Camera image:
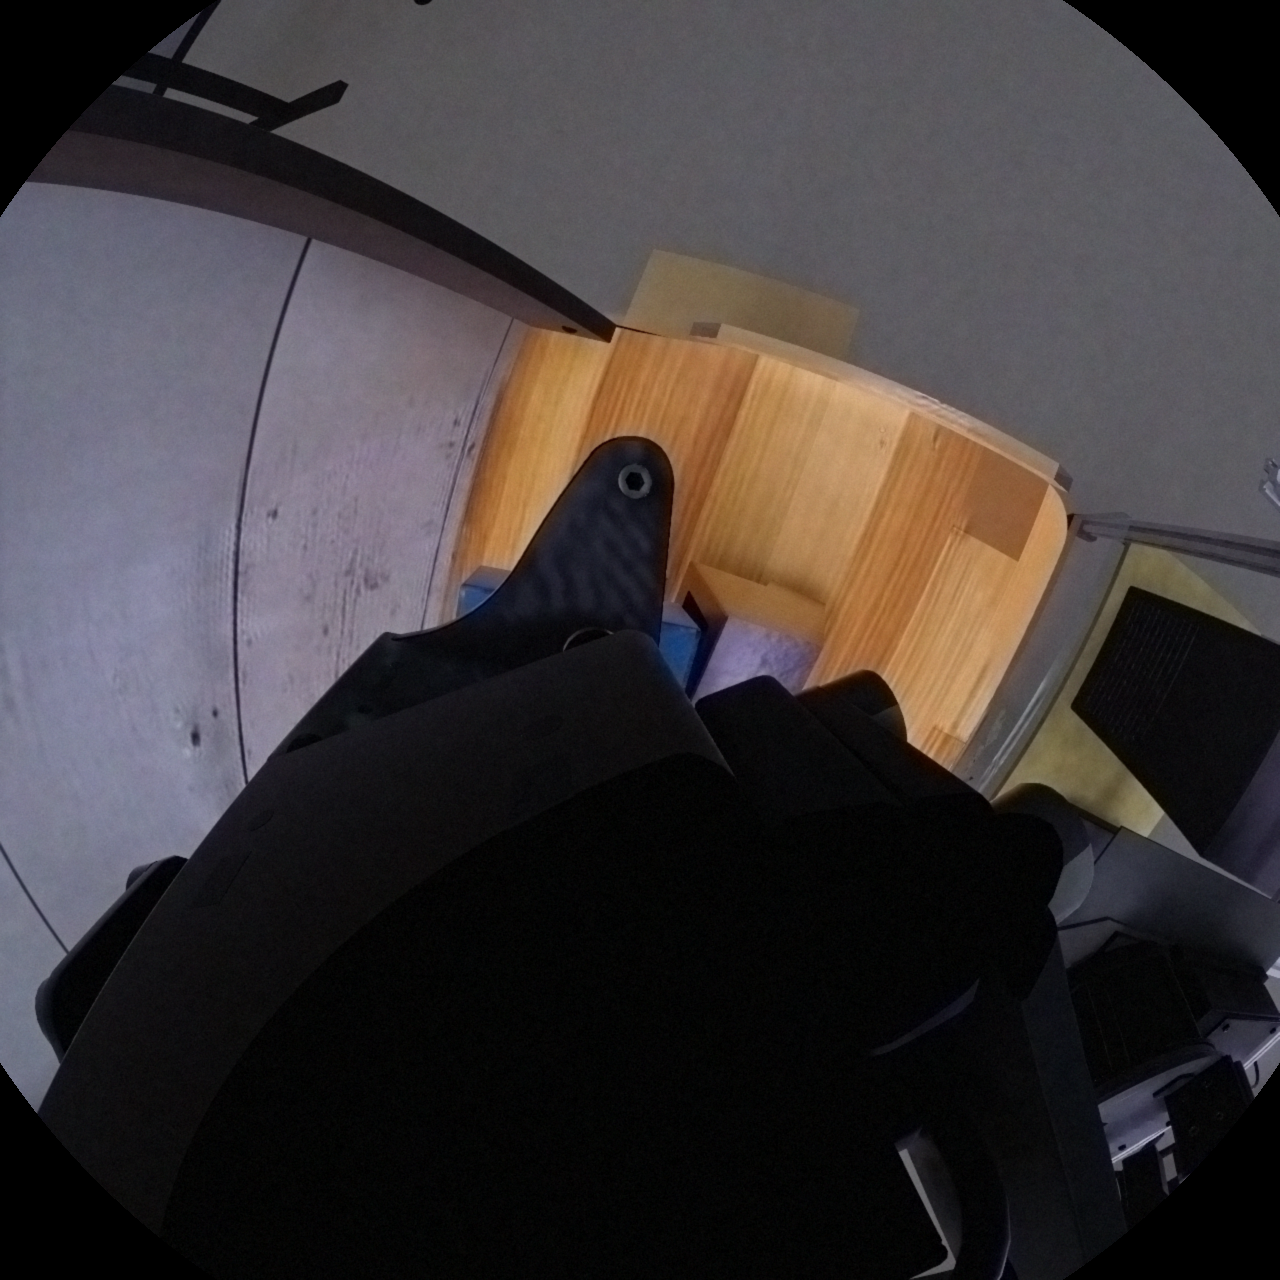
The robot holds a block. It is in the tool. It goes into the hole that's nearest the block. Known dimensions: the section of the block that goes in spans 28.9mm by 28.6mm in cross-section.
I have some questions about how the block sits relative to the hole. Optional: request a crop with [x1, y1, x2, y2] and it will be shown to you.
[520, 540, 860, 880]
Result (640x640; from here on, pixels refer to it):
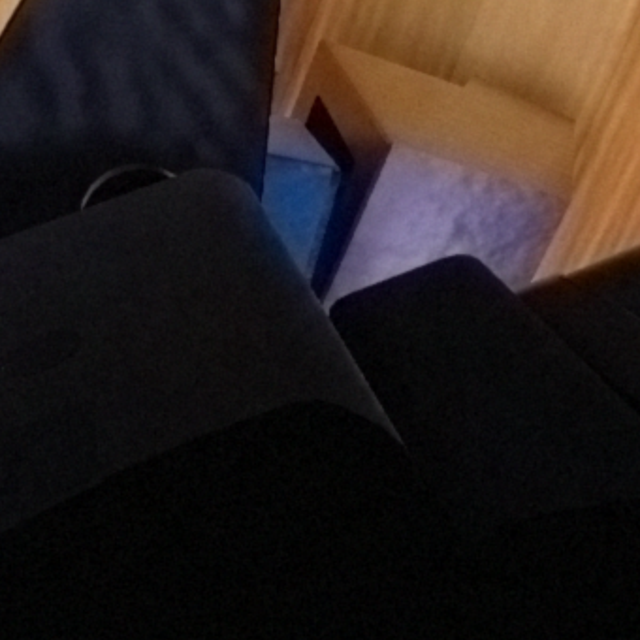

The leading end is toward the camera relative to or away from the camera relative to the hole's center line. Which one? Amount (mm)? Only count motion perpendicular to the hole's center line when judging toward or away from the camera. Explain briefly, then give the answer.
Leading end at (298, 232), hole at (300, 209)
Gap along the axis ≈ 2.7 mm
Pushed straight in, it lands at (315, 237)
Its miss has a component of 21.4 px toward the camera
Scale that way ≈ 1.95 px/mm
Offset = 21.4 / 1.95 = 11.0 mm
Answer: toward, 11.0 mm

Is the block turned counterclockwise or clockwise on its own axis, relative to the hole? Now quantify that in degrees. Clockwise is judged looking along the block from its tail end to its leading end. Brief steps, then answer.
Across its leading end, its midline runs from (275, 317) to (323, 142)
Matched to the hole, that would run from (273, 312) to (325, 146)
So it's rolled about 7° counterclockwise
Answer: counterclockwise, 7 degrees

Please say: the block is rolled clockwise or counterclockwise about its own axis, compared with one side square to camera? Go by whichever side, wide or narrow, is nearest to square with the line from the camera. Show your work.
Across its leading end, its midline runs from (275, 317) to (323, 142)
Square to the camera, that would run from (281, 325) to (315, 139)
So it's rolled about 17° clockwise
Answer: clockwise

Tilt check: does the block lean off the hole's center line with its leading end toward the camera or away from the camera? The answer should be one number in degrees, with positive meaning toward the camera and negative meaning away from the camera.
1

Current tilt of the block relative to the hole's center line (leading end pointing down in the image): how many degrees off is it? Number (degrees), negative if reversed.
-5

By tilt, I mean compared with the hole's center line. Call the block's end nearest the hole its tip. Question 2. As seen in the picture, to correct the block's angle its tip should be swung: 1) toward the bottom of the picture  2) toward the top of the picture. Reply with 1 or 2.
1

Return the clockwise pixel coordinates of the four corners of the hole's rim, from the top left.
(317, 92), (356, 162), (280, 338), (256, 245)

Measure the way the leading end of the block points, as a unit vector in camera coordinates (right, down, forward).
[0.96, 0.19, 0.20]

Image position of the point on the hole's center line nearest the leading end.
(285, 205)
